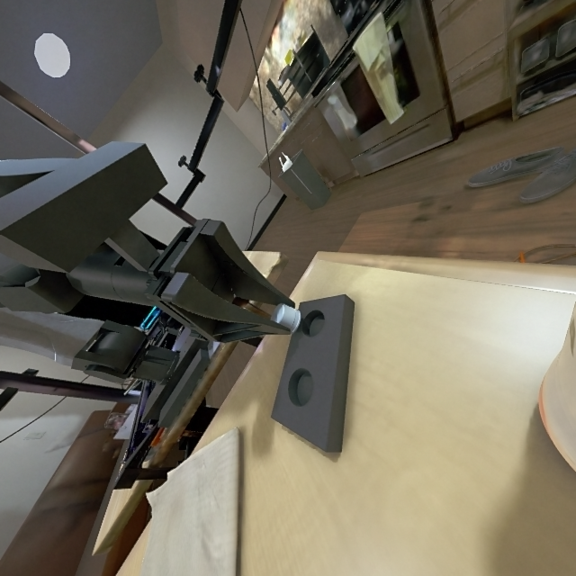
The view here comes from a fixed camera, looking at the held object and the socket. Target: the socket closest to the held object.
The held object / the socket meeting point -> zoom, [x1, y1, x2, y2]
[250, 270, 350, 370]
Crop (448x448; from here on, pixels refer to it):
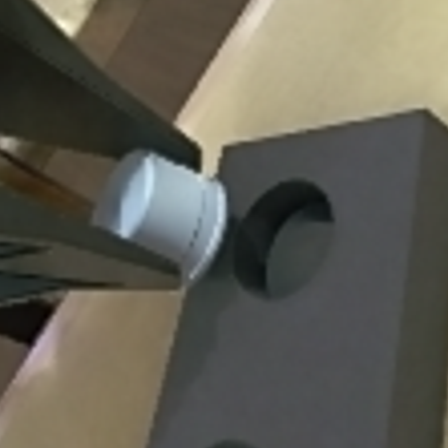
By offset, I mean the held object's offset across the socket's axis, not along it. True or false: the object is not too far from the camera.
False
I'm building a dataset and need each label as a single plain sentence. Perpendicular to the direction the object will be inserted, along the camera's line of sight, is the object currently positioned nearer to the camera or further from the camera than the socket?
It is positioned further from the camera.
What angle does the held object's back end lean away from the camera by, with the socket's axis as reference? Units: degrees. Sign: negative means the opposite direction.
+9
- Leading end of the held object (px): (191, 233)
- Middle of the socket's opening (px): (281, 237)
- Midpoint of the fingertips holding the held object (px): (191, 212)
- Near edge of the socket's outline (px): (324, 260)
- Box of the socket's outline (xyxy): [232, 178, 334, 301]
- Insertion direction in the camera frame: [0.71, 0.49, 0.51]
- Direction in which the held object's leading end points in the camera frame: [0.82, 0.42, 0.37]
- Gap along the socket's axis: 11 mm
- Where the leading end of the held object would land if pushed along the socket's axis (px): (218, 248)
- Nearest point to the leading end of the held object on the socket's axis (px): (253, 221)
